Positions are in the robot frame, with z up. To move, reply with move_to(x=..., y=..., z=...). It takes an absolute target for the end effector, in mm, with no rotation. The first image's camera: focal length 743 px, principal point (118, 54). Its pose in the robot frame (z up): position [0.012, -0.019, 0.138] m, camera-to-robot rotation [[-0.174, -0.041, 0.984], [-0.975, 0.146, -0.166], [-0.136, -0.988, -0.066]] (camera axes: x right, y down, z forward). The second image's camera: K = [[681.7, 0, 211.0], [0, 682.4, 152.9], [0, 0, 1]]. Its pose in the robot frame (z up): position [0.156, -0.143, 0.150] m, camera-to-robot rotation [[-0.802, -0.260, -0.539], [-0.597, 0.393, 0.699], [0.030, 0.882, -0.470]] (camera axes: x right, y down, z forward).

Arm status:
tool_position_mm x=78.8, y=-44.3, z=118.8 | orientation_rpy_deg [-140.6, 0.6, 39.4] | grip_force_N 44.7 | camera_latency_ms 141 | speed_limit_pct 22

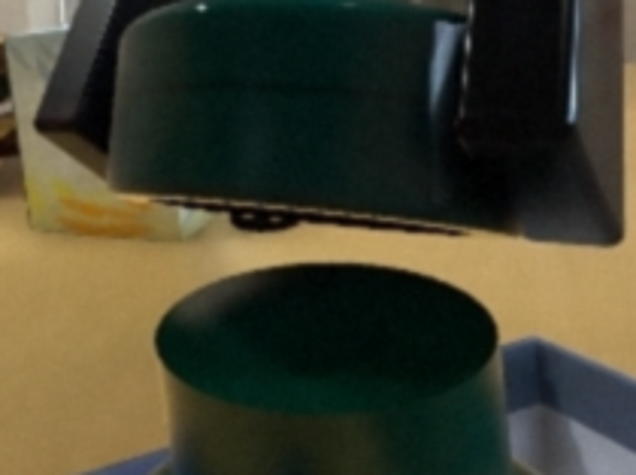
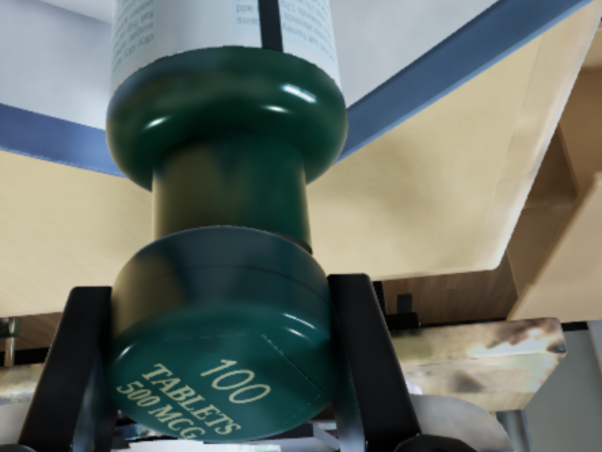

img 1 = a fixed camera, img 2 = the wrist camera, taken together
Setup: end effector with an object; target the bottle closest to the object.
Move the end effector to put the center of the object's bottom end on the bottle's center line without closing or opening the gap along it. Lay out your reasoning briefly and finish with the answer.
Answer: Now at x=78.8, y=-44.3, z=118.8
Move by x=-4.3, y=1.5, z=0.0
x: 78.8 - 4.3 = 74.5
y: -44.3 + 1.5 = -42.8
z: 118.8 + 0.0 = 118.8
Answer: move_to(x=74.5, y=-42.8, z=118.8)

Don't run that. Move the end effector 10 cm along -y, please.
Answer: move_to(x=78.8, y=-144.3, z=118.8)
